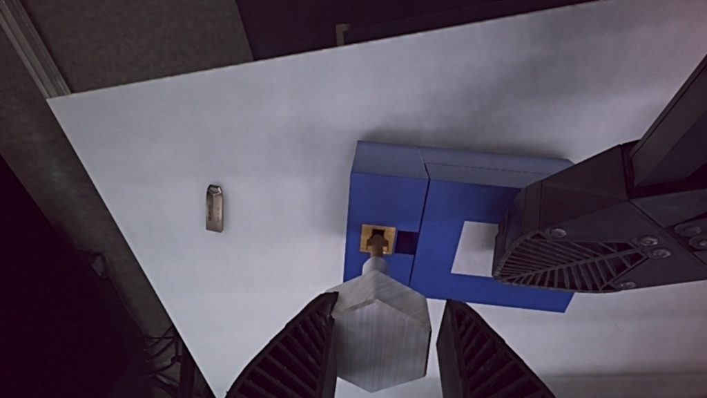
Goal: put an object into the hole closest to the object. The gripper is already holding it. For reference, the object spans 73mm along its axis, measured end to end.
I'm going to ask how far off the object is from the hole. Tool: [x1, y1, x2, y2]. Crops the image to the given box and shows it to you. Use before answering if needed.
[320, 180, 430, 290]
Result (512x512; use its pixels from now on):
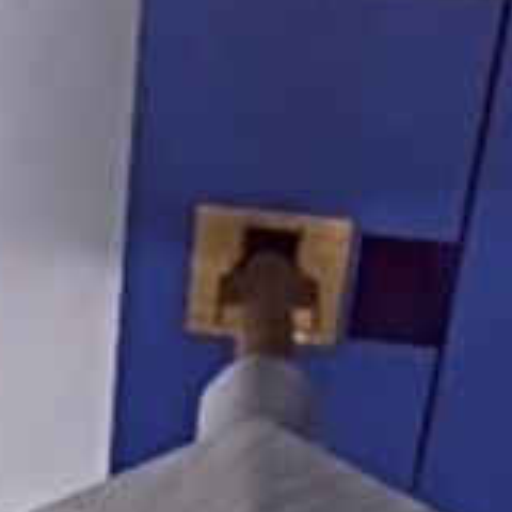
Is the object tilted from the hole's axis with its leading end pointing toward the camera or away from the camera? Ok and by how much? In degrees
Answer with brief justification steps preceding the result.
If it were straight, the object would be seen about 34° from end-on
It's seen about 30° from end-on
Its tail end leans 34 - 30 = 4° toward the camera, so its leading end points away from the camera
Answer: away, 4 deg
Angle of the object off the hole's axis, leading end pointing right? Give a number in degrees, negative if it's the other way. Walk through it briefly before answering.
Leading end at [269, 262]
30 mm back along its center line: [262, 422]
If it were straight, that would be at [266, 440]
The difference has a component of 4.6 px left
At about 10.51 px/mm, that's 4.6 / 10.51 = 0.4 mm
Its tail end leans asin(0.4 / 30) = 1° that way, so its leading end points right
Answer: +1
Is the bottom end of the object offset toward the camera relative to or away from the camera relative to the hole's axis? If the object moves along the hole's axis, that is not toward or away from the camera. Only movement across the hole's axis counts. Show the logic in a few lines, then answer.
Leading end at [269, 262], hole at [267, 278]
Gap along the axis ≈ 2.7 mm
Pushed straight in, it lands at [270, 249]
Its miss has a component of 28.9 px toward the camera
Scale that way ≈ 7.25 px/mm
Offset = 28.9 / 7.25 = 4.0 mm
Answer: toward
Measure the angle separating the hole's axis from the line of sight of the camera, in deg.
35 deg
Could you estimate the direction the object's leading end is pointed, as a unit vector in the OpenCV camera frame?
[0.09, -0.40, 0.91]
